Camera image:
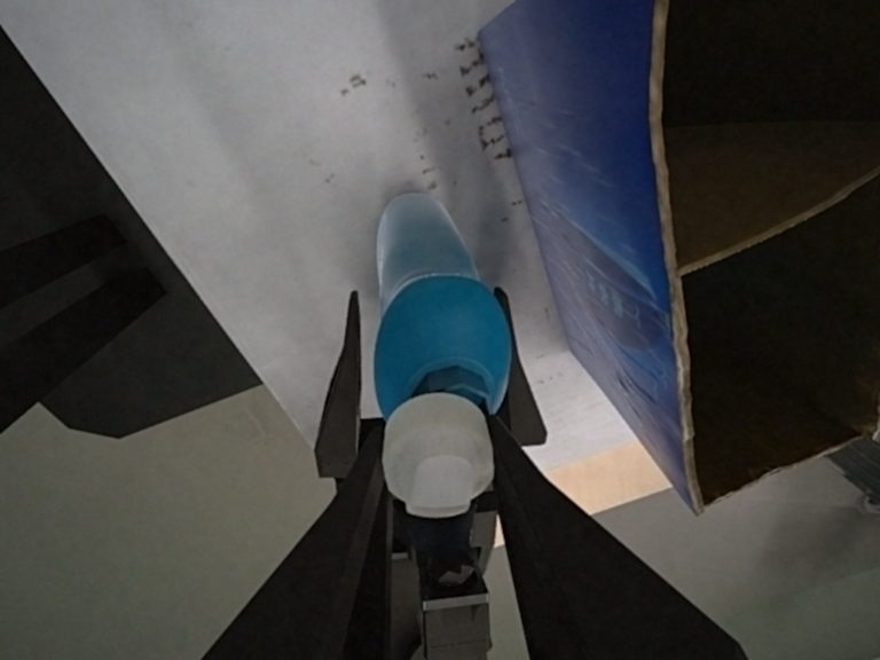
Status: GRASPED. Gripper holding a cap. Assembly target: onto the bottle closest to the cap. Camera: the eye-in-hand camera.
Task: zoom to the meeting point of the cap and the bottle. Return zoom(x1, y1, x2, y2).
zoom(350, 330, 560, 540)
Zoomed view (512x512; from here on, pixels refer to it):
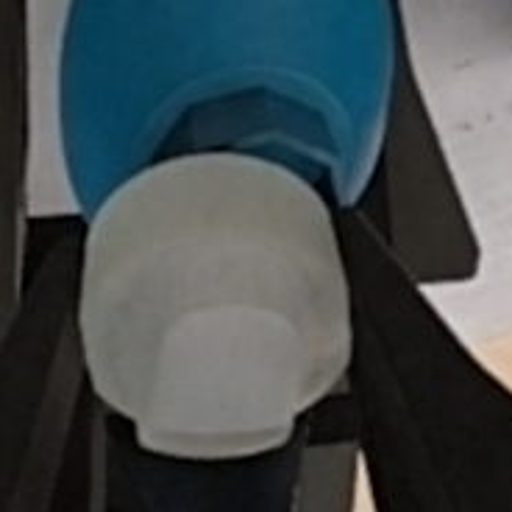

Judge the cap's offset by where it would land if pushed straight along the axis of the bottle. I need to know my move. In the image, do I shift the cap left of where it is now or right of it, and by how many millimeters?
Right of it, 6.6 mm

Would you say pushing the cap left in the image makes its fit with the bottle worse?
Yes

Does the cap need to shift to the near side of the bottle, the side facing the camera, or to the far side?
near

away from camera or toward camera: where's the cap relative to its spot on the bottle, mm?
away from camera, 1.2 mm

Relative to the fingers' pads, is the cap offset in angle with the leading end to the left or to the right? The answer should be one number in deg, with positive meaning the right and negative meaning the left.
0
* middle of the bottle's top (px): [255, 214]
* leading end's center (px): [211, 254]
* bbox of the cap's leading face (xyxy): [86, 154, 334, 342]
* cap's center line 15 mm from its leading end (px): [219, 348]
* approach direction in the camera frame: [-0.13, -0.47, 0.87]
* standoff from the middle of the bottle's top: 0.0042 m
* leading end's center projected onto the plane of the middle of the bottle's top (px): [208, 231]
